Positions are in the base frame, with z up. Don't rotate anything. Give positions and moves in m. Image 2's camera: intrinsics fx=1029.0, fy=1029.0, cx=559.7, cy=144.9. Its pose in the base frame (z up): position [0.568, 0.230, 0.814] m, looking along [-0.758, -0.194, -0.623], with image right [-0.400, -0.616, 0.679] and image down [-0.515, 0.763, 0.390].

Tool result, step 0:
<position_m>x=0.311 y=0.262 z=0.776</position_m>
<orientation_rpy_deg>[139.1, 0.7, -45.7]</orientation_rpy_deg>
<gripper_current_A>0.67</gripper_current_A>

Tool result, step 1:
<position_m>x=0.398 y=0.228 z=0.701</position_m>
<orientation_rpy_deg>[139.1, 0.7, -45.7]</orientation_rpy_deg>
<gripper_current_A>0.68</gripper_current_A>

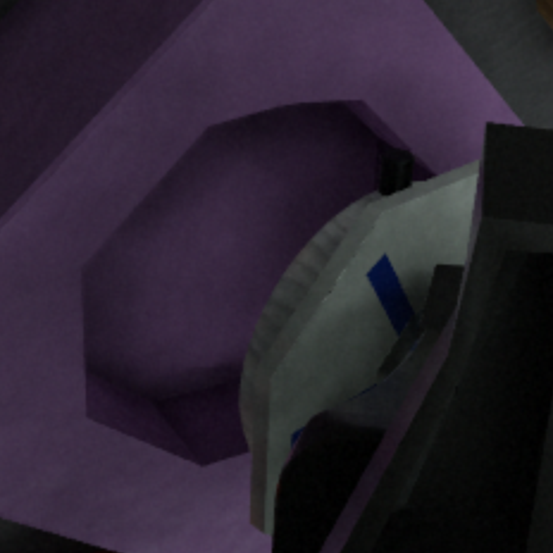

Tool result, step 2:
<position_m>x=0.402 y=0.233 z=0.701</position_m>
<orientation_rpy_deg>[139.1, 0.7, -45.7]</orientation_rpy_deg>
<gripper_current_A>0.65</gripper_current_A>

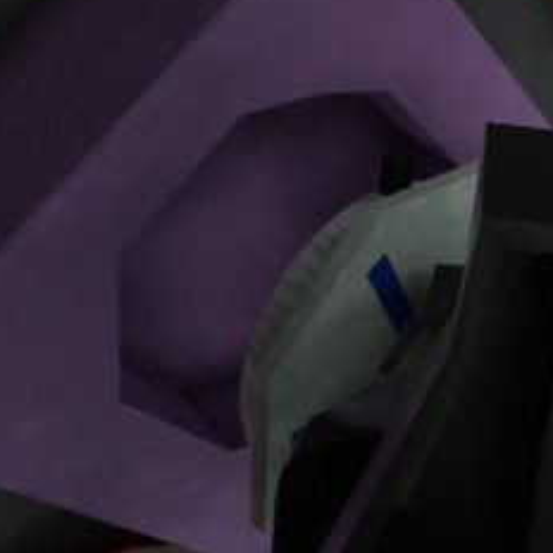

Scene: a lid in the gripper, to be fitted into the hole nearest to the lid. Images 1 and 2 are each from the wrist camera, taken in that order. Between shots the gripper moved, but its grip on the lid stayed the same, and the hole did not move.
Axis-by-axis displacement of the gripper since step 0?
x=0.091 y=-0.029 z=-0.075
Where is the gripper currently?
x=0.402 y=0.233 z=0.701
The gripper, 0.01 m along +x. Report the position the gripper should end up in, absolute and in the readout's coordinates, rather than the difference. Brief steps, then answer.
Now at x=0.402 y=0.233 z=0.701
Move by x=0.010 y=0.000 z=0.000
x: 0.402 + 0.010 = 0.412
y: 0.233 + 0.000 = 0.233
z: 0.701 + 0.000 = 0.701
Answer: x=0.412 y=0.233 z=0.701
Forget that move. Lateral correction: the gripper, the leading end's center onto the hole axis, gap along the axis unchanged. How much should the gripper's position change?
x=0.004 y=0.000 z=0.000
